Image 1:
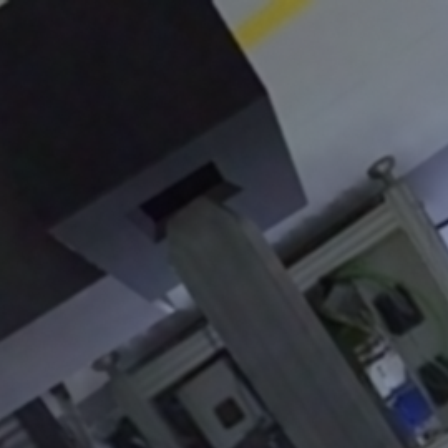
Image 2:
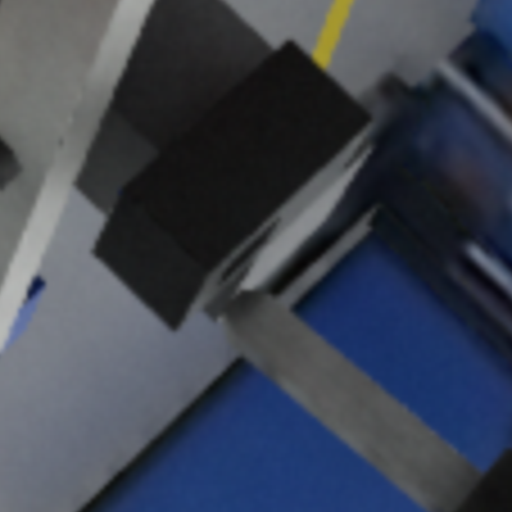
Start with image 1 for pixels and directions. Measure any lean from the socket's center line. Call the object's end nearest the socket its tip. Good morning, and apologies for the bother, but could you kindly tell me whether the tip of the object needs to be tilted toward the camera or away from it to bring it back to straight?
Away
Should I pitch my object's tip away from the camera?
Yes.
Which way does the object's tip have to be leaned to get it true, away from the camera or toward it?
Away
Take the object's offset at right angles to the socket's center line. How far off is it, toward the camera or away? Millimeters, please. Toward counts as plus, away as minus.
+9.1 mm
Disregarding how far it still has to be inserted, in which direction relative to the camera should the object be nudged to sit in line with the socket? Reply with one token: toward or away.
away
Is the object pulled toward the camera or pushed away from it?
pulled
